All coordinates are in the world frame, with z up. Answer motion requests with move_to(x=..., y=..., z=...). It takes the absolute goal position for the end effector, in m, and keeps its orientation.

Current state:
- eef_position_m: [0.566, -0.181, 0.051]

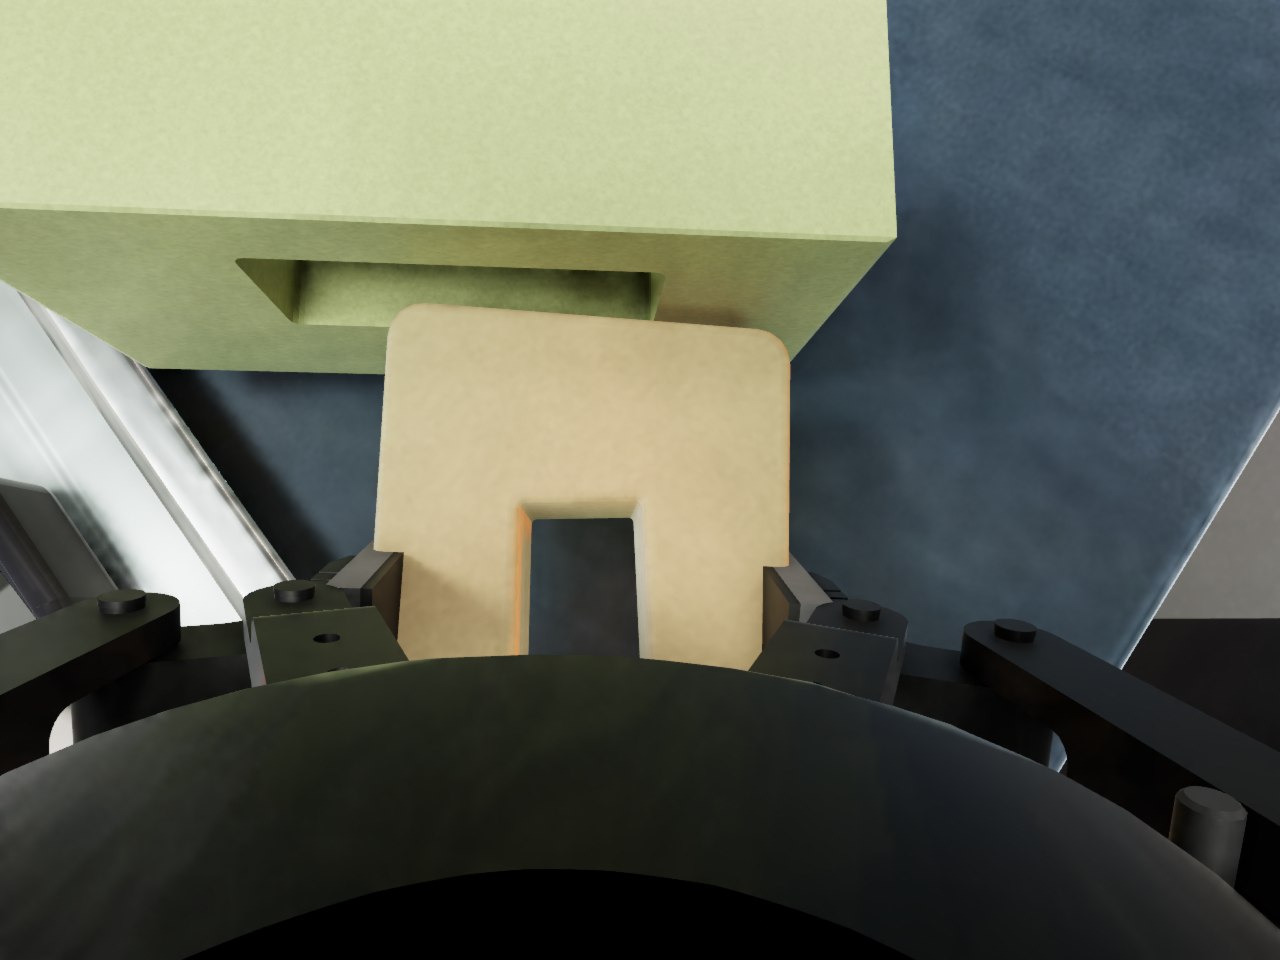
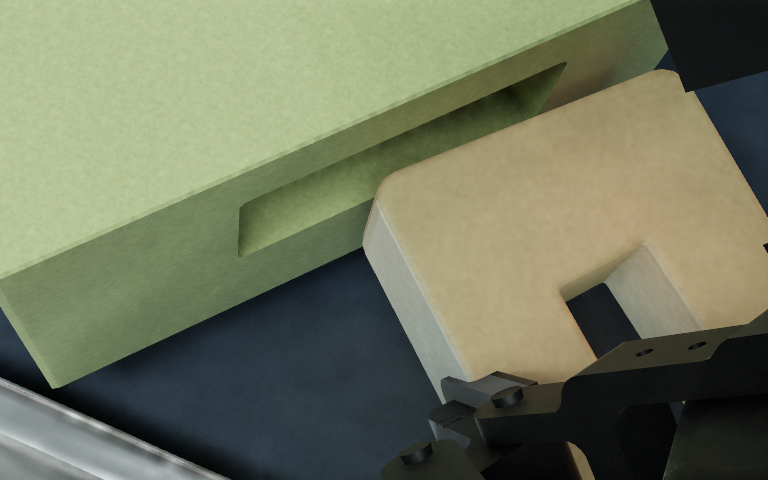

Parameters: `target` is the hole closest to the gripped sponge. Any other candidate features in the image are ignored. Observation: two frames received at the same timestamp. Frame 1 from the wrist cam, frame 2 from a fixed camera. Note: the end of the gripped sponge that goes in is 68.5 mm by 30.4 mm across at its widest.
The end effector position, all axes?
[0.566, -0.181, 0.051]
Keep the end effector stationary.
move_to(x=0.566, y=-0.181, z=0.051)
